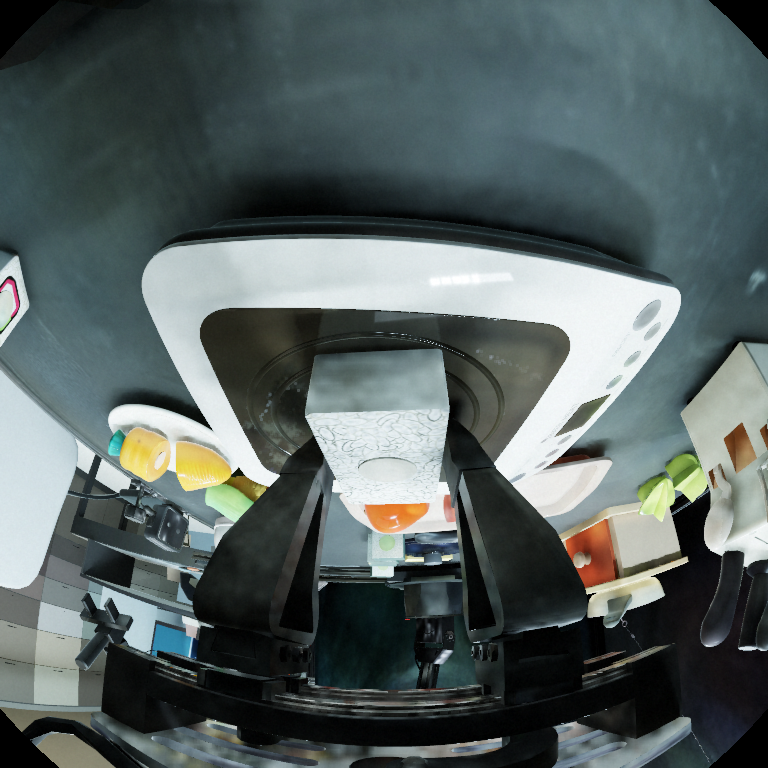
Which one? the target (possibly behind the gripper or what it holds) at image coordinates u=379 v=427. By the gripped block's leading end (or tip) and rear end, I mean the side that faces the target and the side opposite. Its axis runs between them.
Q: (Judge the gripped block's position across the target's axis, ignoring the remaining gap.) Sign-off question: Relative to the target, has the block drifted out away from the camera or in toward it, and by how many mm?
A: In toward the camera, 7 mm
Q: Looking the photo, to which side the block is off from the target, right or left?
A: Right
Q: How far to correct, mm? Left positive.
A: 2 mm
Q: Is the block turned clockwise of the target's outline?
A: No.
